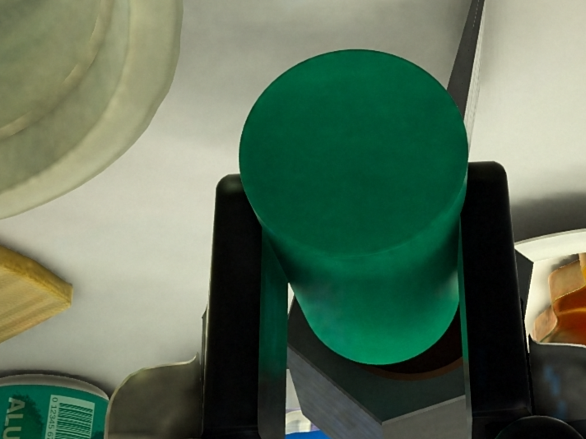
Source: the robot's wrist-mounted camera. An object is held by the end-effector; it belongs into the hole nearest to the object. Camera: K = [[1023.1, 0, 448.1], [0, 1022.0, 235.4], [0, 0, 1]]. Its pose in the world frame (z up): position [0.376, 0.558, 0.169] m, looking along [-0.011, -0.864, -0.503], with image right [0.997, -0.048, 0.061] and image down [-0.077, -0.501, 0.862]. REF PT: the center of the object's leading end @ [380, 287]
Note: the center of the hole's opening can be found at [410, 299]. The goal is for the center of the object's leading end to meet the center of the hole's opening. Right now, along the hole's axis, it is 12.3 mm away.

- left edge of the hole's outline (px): [329, 303]
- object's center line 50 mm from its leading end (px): [359, 178]
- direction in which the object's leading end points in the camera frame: [-0.01, 0.33, 0.94]
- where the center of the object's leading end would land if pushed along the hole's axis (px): [383, 317]
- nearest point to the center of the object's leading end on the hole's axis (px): [409, 268]
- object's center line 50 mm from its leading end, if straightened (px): [366, 116]

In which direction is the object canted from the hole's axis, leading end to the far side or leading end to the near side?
far side

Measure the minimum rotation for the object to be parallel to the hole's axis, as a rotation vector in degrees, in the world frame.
[-11, 1, -1]

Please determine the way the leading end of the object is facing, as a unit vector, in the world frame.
[-0.04, -0.98, -0.19]

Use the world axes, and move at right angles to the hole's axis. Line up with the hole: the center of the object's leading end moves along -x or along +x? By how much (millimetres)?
+x, 5.2 mm

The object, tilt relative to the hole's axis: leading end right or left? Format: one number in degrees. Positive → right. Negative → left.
+1.5

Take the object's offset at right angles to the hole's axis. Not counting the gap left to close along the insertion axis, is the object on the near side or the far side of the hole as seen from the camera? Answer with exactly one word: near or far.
near

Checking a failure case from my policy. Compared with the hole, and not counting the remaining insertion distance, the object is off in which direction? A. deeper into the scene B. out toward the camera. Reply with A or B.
B
